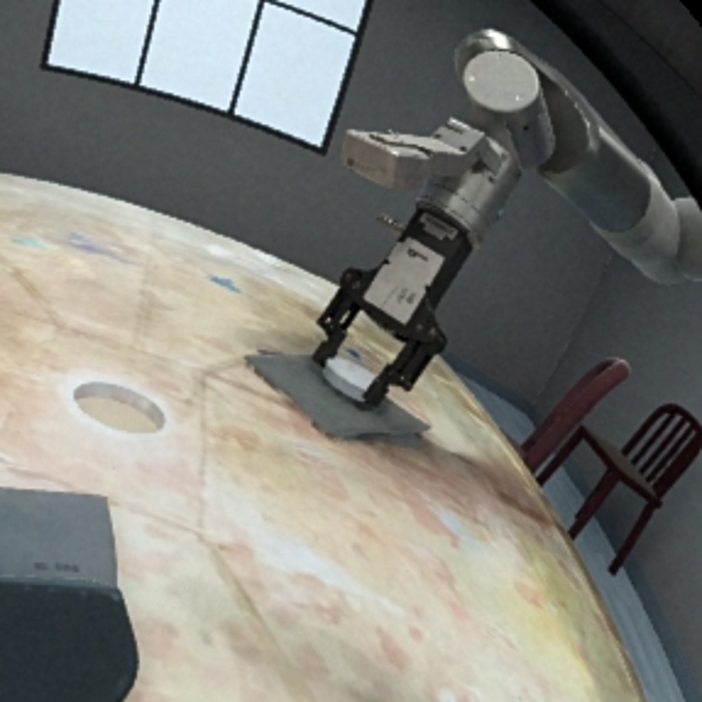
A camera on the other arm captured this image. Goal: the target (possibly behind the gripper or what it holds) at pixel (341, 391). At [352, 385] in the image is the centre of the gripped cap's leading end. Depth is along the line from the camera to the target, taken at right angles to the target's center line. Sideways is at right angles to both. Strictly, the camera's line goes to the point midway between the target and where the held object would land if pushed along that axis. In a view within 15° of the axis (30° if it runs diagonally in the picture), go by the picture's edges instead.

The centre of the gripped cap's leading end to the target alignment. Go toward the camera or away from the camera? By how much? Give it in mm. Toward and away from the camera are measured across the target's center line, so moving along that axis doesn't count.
Unclear from this view: probably between 35.0 mm toward and 7.0 mm toward. A closer look or another angle would help.
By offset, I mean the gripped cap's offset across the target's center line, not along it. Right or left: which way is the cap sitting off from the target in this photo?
right
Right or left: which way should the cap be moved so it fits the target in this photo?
left
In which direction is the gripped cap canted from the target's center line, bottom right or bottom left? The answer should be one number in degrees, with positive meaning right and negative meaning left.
2
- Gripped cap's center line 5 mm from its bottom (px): [354, 380]
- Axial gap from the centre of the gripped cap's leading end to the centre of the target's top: 4.3 mm
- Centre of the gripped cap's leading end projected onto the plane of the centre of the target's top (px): [349, 390]
